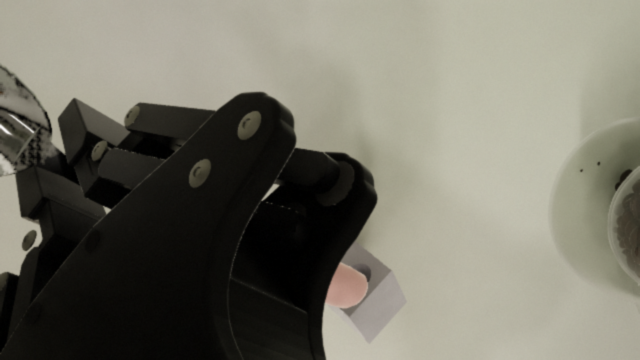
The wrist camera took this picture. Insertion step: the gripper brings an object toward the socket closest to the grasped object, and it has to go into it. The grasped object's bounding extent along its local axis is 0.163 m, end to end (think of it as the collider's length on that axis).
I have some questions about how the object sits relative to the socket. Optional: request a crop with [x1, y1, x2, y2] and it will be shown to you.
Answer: [300, 200, 460, 360]
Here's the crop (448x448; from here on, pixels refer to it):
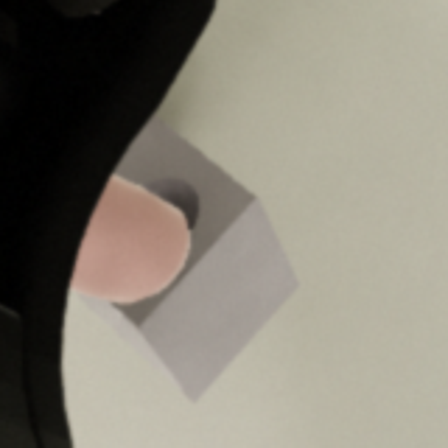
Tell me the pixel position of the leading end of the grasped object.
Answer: (166, 263)
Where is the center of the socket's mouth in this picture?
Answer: (150, 223)
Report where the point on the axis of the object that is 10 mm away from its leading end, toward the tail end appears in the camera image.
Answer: (123, 245)
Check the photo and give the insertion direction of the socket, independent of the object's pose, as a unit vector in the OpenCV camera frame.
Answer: [0.26, 0.48, 0.84]
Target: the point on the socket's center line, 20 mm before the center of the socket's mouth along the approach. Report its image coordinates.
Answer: (119, 174)
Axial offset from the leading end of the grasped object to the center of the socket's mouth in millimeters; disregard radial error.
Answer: 35 mm
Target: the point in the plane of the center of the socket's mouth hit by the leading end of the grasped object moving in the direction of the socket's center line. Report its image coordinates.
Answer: (219, 344)
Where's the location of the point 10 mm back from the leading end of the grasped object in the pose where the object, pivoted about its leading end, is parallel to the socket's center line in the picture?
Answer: (148, 236)
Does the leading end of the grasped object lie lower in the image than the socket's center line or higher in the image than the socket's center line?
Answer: Lower
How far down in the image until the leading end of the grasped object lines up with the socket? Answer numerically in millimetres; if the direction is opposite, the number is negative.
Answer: -19
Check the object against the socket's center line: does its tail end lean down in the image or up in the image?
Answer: Down
